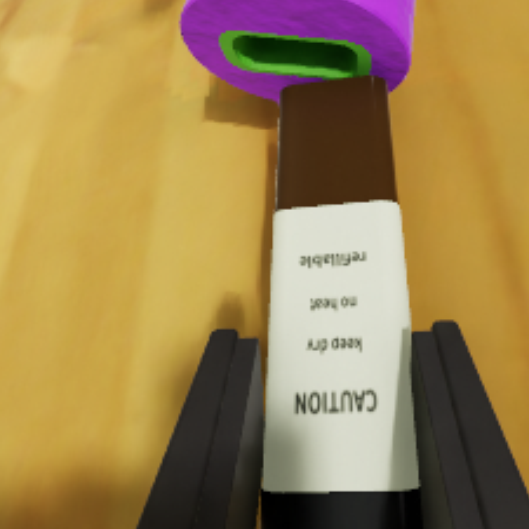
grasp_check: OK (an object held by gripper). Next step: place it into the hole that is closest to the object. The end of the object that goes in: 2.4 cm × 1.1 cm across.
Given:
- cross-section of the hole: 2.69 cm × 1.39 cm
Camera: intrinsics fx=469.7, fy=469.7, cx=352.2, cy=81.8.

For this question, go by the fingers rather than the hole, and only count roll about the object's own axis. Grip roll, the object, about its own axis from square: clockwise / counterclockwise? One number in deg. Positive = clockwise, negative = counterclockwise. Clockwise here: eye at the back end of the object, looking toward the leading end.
-12
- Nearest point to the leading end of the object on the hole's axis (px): (292, 72)
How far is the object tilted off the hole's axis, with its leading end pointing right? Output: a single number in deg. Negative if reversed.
-9
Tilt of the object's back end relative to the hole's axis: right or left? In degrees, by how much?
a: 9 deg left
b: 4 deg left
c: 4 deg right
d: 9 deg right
d
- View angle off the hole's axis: 60 deg
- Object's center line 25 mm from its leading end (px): (337, 202)
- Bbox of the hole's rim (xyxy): [232, 35, 358, 77]
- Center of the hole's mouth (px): (295, 57)
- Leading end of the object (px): (334, 92)
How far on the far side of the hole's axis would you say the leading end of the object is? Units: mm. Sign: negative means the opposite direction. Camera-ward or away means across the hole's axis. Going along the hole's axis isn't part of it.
+5.8
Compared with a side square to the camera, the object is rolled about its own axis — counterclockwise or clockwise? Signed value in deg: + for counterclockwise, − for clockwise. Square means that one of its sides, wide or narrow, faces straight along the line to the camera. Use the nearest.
+11
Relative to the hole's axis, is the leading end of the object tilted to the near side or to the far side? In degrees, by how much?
3 deg to the far side
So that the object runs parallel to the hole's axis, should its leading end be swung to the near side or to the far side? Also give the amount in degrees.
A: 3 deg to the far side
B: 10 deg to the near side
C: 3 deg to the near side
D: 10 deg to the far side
C
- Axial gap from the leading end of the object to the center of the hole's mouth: 3.7 mm
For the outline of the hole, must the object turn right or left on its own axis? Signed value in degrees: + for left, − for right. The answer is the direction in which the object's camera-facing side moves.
-10
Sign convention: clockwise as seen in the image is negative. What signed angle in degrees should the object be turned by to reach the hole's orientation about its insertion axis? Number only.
-10
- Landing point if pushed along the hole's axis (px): (336, 77)
